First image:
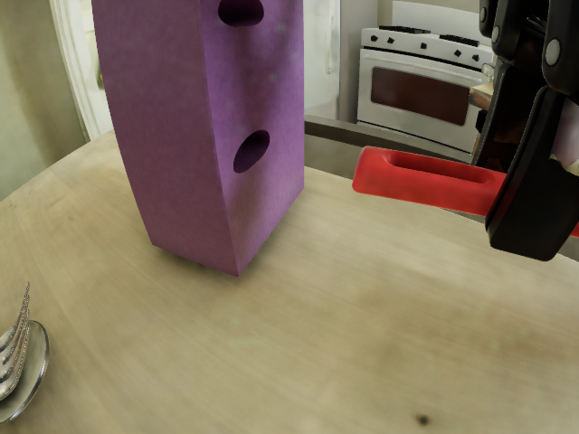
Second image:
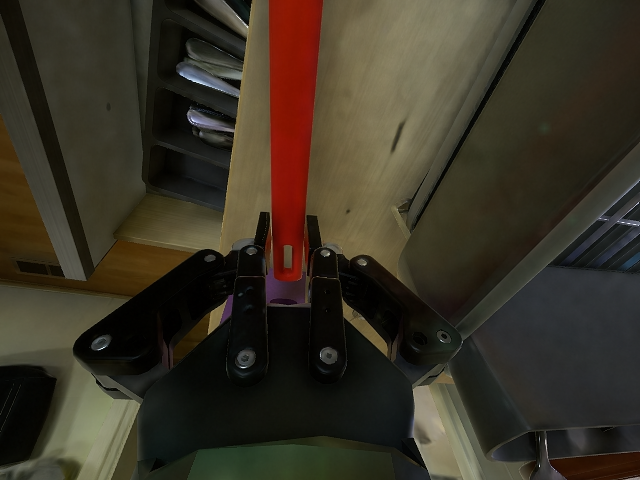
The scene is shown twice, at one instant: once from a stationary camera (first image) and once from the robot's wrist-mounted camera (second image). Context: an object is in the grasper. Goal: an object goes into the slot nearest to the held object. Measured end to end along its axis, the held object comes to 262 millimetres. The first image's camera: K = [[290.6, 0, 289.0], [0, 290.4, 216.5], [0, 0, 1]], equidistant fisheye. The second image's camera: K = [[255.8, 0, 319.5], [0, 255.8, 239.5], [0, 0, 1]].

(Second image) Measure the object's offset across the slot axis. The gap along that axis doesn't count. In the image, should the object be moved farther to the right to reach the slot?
No
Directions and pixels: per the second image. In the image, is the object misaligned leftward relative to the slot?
No
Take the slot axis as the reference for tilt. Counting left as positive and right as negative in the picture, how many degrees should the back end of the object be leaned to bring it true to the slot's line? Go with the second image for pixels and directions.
-3°
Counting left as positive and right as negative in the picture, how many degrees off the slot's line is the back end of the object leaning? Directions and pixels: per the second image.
3°
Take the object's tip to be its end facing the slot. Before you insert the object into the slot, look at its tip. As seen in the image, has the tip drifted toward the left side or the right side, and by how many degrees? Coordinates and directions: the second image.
The right side, 3 degrees
